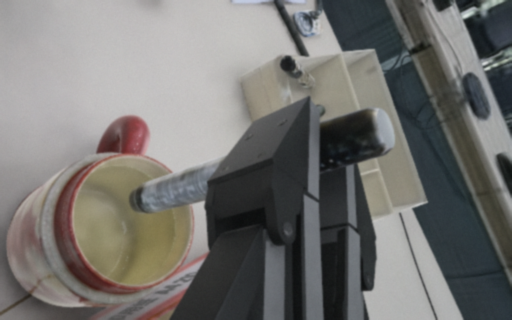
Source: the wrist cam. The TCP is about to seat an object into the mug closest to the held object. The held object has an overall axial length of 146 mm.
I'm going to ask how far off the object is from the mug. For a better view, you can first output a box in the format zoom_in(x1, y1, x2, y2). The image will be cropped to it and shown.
zoom_in(0, 60, 260, 320)
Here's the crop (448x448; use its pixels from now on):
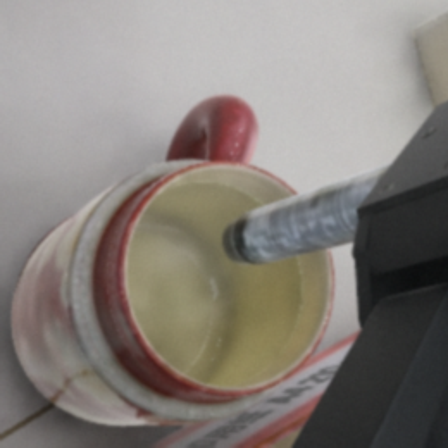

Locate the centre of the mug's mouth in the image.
(241, 272)

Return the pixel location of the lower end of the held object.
(241, 242)

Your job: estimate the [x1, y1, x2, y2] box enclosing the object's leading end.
[220, 219, 261, 265]

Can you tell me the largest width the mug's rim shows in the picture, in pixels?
222

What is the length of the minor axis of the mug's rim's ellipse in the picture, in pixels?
201

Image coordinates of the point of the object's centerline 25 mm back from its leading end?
(285, 229)

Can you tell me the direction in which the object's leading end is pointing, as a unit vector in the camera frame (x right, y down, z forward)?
[-0.74, 0.23, 0.63]

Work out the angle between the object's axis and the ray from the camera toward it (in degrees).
33

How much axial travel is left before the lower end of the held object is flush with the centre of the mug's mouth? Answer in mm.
4.2 mm

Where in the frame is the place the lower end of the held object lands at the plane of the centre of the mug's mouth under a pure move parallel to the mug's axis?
(234, 245)

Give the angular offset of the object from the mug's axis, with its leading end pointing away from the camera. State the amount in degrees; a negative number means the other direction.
-1

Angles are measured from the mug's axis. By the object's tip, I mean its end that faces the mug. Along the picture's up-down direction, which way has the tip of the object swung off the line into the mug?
Upward
